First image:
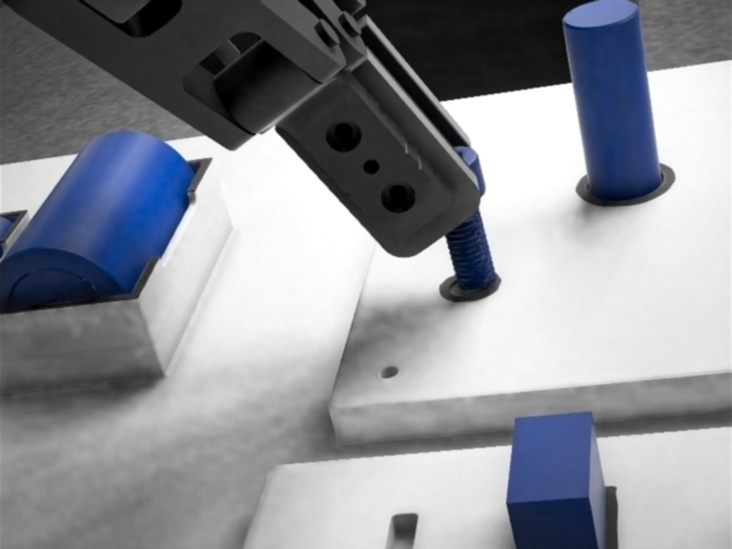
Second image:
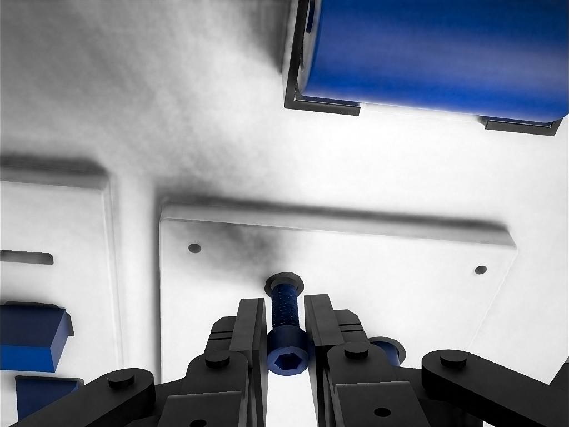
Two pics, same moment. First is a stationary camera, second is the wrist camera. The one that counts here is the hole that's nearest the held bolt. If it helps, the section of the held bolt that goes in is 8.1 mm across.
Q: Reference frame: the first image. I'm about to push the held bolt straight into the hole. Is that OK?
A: No. Swing the held bolt's rear end 2° to the right, pivoting on its leading end. Move the held bolt 1.6 mm to the left. Then push it straight in.
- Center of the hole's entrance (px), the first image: (470, 285)
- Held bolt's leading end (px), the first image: (477, 282)
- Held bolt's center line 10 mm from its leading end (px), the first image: (466, 241)
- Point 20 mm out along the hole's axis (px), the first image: (451, 200)
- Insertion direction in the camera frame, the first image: [0.22, 0.85, 0.48]
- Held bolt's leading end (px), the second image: (283, 291)
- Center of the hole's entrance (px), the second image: (284, 287)
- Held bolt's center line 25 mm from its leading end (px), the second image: (287, 352)
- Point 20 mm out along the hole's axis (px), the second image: (286, 335)
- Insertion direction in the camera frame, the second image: [-0.03, -0.60, 0.80]
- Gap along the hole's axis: 0.5 mm
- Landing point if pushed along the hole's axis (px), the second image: (283, 290)
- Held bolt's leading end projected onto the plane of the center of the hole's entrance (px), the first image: (478, 284)
